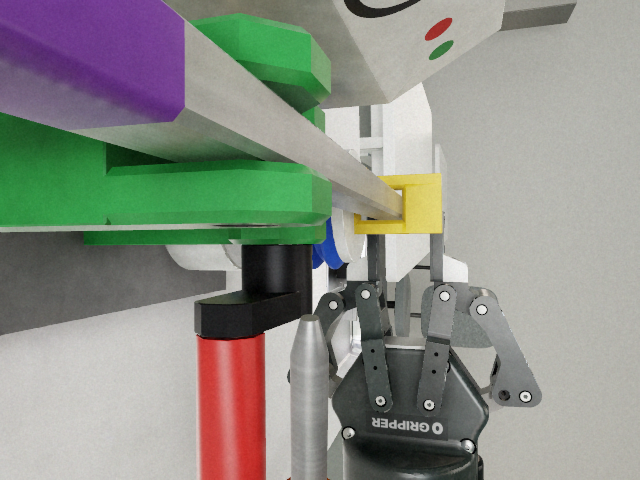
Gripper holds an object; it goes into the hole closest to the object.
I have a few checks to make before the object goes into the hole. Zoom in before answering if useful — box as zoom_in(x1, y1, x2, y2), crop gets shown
zoom_in(170, 140, 510, 480)
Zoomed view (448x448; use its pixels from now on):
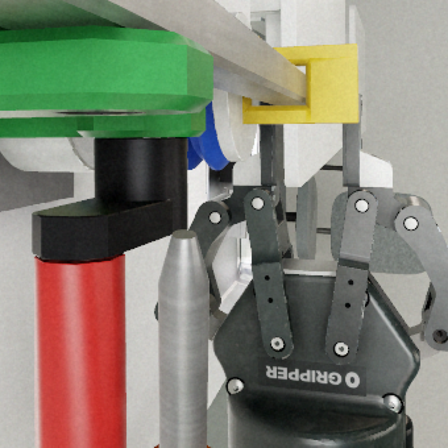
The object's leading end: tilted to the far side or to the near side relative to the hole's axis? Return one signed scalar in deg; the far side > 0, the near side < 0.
-15
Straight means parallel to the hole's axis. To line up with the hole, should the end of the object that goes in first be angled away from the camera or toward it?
away
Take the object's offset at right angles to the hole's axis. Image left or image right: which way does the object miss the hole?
Image right
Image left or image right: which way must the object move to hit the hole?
Image left
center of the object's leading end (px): (184, 234)
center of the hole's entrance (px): (99, 112)
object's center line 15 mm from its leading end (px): (183, 350)
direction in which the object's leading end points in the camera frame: [0.01, -0.97, -0.25]
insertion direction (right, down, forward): [0.00, -1.00, 0.01]
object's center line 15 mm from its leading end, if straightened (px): (184, 366)
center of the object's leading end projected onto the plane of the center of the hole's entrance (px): (183, 112)
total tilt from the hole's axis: 15°
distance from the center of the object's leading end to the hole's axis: 9.5 mm
